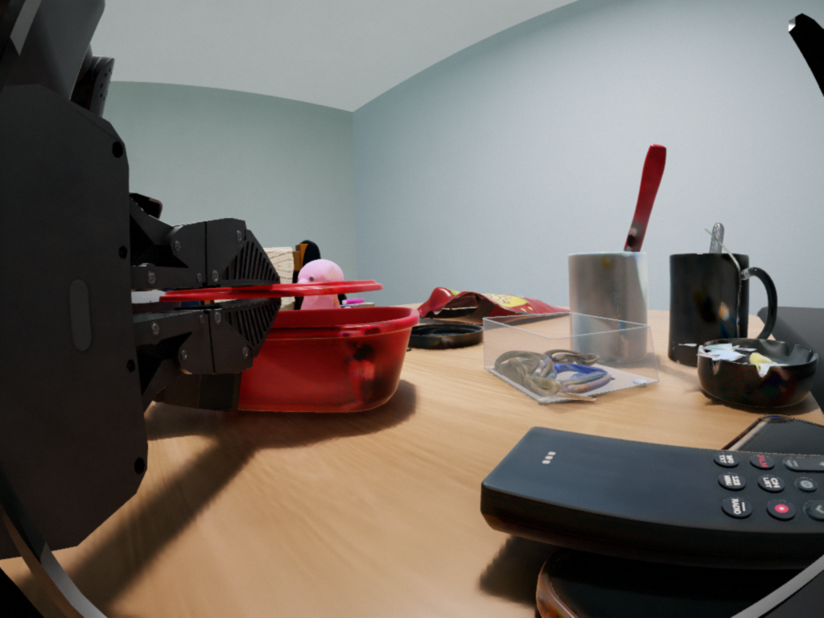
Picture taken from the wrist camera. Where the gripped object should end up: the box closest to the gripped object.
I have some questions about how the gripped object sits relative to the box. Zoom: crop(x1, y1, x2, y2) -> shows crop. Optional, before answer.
crop(10, 90, 500, 580)
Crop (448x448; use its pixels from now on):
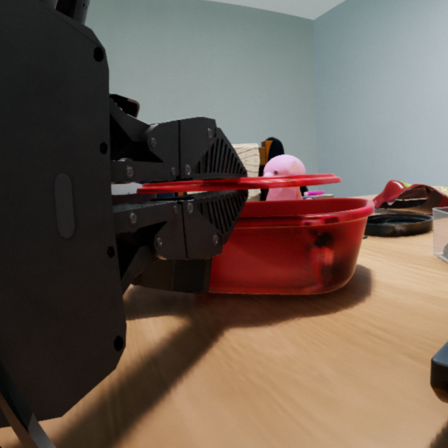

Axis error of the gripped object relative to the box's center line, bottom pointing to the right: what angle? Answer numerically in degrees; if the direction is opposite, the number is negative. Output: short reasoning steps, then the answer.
Bottom at [236, 187]
10 mm back along its center line: [235, 173]
If it were straight, that would be at [235, 173]
The difference has a component of 0.2 px to the right
At about 1.3 px/mm, that's 0.2 / 1.3 = 0.2 mm
Its upper end leans asin(0.2 / 10) = 1° that way, so its bottom points to the left
Answer: -1

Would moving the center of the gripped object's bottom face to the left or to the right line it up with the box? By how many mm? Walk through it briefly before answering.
Bottom at [236, 187], box at [267, 206]
Gap along the axis ≈ 16.7 mm
Pushed straight on, it lands at [237, 209]
Its miss has a component of 29.8 px to the left
Scale that way ≈ 1.29 px/mm
Offset = 29.8 / 1.29 = 23.1 mm
Answer: 23.1 mm right
